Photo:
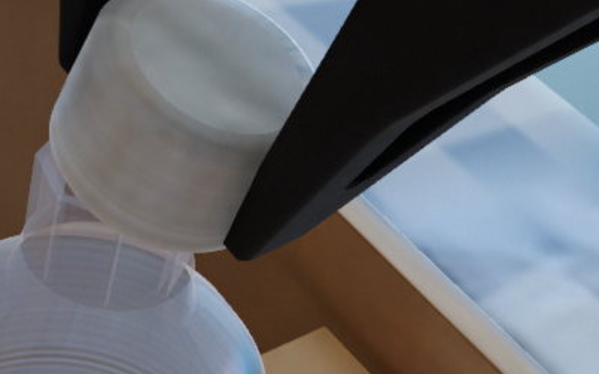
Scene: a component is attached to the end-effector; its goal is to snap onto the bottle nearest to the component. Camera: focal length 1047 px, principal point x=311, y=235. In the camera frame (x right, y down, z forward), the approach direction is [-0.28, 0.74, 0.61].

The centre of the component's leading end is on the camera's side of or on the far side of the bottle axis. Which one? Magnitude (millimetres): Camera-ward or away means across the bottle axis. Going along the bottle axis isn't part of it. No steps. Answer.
9.4 mm to the camera's side
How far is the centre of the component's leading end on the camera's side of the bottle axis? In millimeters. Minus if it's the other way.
9.4
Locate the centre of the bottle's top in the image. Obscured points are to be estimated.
x=124, y=168
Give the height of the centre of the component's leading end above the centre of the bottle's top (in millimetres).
8.5
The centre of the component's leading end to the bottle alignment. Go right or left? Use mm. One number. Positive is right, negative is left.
-4.3
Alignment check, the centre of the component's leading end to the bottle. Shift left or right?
left
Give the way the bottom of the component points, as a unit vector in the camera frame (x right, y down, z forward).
[-0.46, 0.57, 0.68]
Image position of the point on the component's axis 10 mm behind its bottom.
x=188, y=115
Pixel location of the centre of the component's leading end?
x=158, y=167
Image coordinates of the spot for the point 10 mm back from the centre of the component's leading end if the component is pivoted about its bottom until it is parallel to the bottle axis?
x=174, y=102
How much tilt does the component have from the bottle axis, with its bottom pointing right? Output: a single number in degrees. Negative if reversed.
-12
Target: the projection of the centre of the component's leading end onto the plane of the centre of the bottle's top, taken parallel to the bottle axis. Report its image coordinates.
x=146, y=217
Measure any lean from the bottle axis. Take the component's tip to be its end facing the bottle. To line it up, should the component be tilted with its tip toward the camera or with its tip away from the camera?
Tilt it 9° with its tip toward the camera.
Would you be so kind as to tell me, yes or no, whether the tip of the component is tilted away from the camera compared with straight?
Yes
